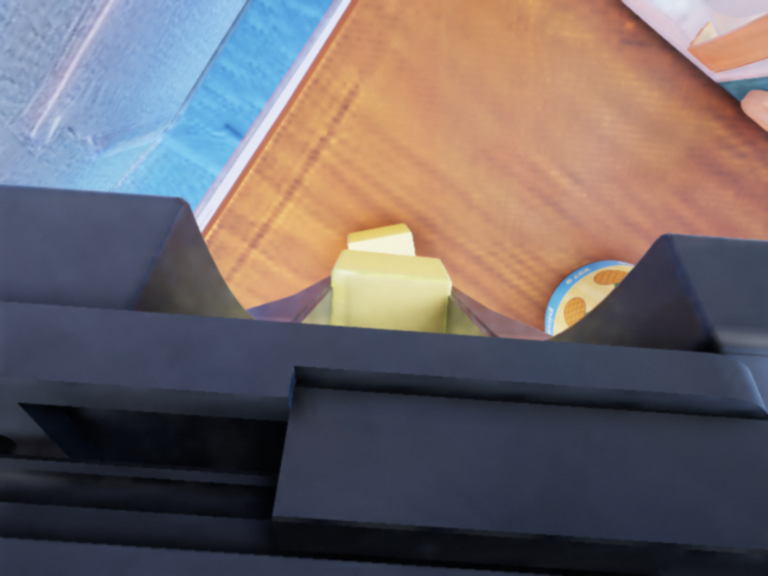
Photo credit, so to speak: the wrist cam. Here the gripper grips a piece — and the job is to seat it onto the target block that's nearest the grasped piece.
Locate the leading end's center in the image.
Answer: [387, 304]
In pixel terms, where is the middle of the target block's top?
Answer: [385, 268]
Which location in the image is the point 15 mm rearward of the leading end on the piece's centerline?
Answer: [387, 319]
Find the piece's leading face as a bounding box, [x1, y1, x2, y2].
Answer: [335, 248, 441, 357]
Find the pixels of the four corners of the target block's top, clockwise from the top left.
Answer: [346, 243], [411, 231], [422, 291], [359, 304]
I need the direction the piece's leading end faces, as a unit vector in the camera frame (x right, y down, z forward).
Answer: [0.00, -0.23, 0.97]
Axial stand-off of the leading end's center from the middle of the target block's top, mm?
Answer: Can't tell exactly from nearly end-on: probably 79 to 105 mm. A side view would settle it.
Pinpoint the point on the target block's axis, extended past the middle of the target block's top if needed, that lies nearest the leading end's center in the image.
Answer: [407, 334]
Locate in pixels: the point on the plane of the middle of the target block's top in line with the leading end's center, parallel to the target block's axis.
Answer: [371, 247]
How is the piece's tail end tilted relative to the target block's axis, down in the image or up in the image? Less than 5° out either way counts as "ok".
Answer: ok
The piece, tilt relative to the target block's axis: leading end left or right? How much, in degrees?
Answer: 4.2° right
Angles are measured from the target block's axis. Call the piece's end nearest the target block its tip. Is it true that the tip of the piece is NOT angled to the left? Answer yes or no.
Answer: yes
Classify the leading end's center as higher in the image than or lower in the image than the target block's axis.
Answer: higher
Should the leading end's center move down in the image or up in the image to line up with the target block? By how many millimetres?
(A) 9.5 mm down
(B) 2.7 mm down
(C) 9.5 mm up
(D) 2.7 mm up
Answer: A
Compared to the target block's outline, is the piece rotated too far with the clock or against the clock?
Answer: with
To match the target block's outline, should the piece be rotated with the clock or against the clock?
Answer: against
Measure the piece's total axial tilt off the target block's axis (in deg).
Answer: 4.3
